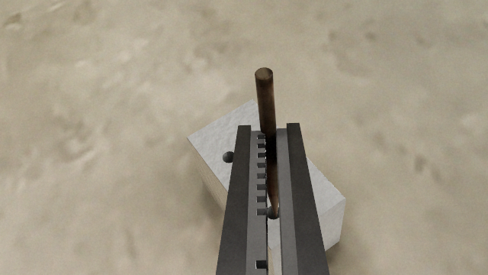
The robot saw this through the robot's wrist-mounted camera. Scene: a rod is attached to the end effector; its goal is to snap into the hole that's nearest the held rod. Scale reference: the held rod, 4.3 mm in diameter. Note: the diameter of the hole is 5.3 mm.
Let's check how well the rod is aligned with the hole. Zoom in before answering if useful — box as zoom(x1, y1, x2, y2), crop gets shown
zoom(220, 140, 320, 240)
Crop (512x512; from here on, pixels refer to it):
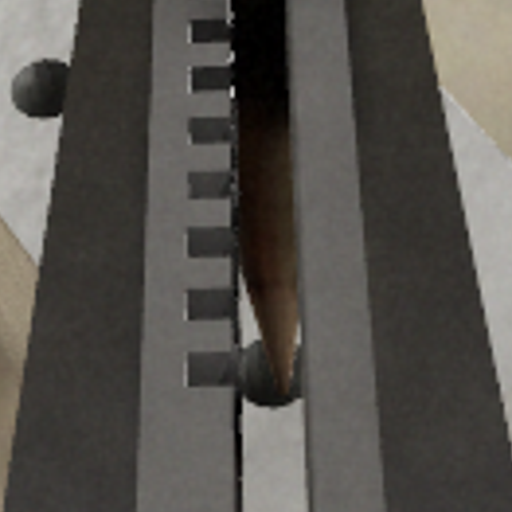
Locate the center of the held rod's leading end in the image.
(283, 391)
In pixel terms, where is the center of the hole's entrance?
(272, 372)
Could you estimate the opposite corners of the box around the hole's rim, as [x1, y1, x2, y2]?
[233, 337, 311, 408]
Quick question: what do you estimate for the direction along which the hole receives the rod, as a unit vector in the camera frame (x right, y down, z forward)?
[0.11, 0.58, 0.81]
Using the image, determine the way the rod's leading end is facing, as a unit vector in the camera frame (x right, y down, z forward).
[0.10, 0.65, 0.75]
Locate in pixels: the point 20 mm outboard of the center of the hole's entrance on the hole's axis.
(254, 225)
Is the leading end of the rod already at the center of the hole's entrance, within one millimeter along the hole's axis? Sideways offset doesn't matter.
yes
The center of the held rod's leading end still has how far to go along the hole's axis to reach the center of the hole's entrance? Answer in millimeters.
0 mm
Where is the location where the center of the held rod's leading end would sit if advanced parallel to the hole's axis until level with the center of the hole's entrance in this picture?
(283, 392)
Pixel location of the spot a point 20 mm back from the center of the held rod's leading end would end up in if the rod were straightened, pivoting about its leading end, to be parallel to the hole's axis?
(266, 245)
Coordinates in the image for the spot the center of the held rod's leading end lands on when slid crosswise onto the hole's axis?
(272, 370)
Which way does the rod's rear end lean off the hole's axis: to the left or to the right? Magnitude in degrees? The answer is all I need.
1° right
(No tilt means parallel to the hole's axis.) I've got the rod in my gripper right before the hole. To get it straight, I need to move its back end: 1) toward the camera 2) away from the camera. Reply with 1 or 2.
1
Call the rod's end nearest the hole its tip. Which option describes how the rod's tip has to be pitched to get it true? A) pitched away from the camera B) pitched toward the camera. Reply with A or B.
A
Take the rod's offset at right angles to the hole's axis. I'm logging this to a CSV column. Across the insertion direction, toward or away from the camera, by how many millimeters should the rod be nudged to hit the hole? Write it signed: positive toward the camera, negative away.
-2
